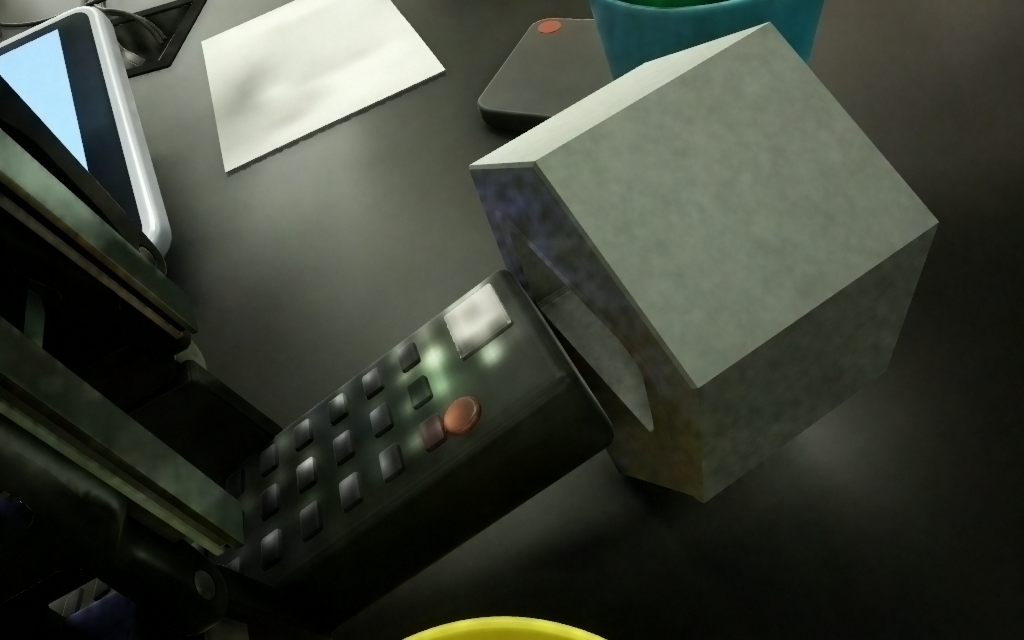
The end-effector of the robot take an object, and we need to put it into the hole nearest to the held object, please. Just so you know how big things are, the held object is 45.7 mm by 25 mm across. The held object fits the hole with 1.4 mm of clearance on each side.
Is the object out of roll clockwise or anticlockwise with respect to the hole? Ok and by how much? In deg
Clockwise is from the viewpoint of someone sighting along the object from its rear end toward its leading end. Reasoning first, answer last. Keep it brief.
Across its leading end, its midline runs from (535, 311) to (582, 371)
Matched to the hole, that would run from (540, 318) to (577, 364)
So it's rolled about 13° anticlockwise
Answer: 13° anticlockwise

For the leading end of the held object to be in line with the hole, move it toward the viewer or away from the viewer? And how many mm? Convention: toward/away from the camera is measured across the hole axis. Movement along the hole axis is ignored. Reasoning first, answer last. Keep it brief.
Leading end at (560, 342), hole at (577, 326)
Gap along the axis ≈ 3.7 mm
Pushed straight in, it lands at (573, 333)
Its miss has a component of 7.4 px away from the viewer
Scale that way ≈ 1.04 px/mm
Offset = 7.4 / 1.04 = 7.1 mm
Answer: 7.1 mm toward

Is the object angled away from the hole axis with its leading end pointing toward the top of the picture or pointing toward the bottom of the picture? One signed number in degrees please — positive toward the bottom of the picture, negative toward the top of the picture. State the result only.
-2

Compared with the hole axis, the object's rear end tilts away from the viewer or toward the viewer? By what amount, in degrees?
14° away

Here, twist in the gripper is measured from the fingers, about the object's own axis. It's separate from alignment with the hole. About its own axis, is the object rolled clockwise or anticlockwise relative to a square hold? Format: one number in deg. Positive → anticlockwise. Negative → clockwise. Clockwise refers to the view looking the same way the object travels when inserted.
13

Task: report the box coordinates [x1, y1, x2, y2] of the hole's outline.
[509, 231, 652, 432]

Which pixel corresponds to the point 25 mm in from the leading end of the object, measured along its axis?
(469, 406)

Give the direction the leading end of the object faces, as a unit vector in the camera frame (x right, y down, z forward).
[0.81, -0.58, -0.08]

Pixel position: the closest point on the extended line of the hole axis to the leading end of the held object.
(563, 335)
